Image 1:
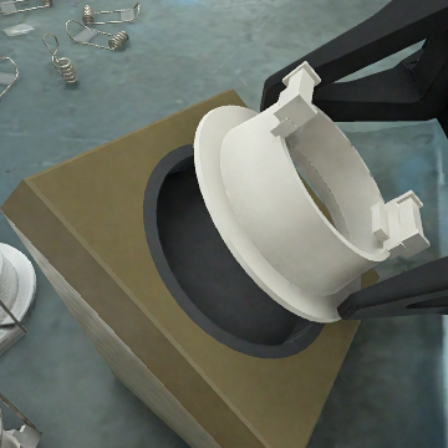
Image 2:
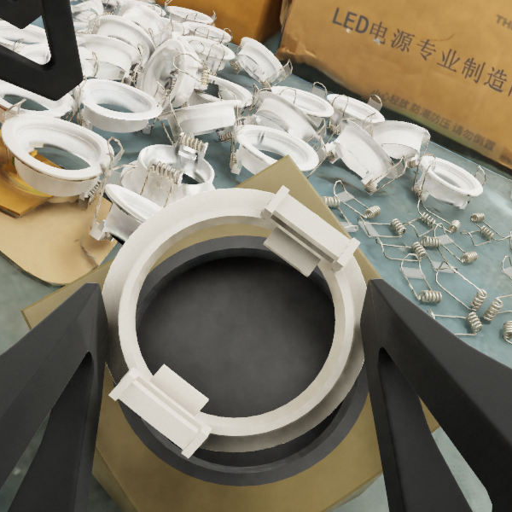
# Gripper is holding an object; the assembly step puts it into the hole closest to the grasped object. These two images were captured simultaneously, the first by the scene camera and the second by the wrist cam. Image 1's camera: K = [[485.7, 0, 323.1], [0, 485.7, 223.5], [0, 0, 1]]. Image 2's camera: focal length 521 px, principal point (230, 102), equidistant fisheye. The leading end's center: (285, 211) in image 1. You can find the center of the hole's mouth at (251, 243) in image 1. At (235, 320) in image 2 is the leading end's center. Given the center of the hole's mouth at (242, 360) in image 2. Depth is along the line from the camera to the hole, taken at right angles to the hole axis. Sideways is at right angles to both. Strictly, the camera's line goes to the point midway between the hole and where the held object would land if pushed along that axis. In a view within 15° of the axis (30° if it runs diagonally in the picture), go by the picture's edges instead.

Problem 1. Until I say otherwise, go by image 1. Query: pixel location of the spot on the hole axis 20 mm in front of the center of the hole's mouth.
(297, 212)

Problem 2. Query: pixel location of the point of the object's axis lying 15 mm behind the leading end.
(330, 182)

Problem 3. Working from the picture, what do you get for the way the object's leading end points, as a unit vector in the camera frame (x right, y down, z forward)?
[-0.78, 0.46, 0.42]

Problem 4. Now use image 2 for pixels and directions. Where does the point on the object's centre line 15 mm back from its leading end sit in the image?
(236, 321)

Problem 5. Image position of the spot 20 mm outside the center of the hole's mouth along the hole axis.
(242, 357)

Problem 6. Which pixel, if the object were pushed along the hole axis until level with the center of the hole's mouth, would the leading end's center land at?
(235, 329)

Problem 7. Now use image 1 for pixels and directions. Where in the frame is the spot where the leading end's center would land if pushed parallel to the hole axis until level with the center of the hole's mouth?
(231, 248)

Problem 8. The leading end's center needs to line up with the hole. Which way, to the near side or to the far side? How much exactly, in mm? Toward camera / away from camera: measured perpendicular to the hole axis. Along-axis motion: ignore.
8 mm to the far side

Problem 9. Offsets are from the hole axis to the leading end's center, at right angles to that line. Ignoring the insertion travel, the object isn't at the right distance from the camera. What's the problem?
It's too close to the camera.

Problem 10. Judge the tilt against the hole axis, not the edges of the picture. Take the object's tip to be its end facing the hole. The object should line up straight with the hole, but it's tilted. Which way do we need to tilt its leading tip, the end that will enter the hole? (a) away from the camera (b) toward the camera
a

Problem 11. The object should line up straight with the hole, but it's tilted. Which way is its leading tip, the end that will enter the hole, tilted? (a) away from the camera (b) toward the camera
b
